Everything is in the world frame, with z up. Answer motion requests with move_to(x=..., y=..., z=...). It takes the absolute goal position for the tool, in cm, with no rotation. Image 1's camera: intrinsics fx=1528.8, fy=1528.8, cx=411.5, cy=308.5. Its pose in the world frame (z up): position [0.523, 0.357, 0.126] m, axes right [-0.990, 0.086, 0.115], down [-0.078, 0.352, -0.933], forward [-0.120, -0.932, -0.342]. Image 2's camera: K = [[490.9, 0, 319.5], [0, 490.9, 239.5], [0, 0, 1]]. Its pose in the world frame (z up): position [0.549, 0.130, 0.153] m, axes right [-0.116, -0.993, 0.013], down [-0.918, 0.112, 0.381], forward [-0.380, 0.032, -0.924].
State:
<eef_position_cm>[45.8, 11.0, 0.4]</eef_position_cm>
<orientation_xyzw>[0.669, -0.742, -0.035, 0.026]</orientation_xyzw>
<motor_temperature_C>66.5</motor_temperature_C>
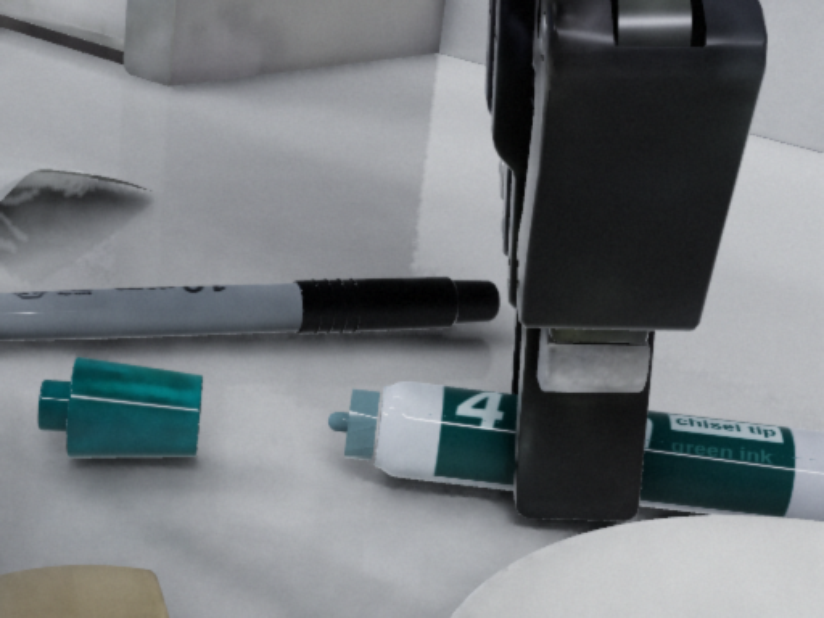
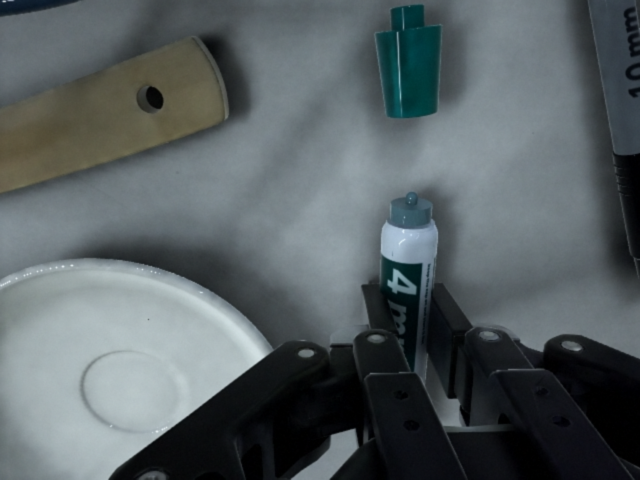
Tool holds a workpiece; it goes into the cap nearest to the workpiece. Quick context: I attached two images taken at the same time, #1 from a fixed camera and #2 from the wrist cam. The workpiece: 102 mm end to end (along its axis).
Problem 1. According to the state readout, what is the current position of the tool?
[45.8, 11.0, 0.4]
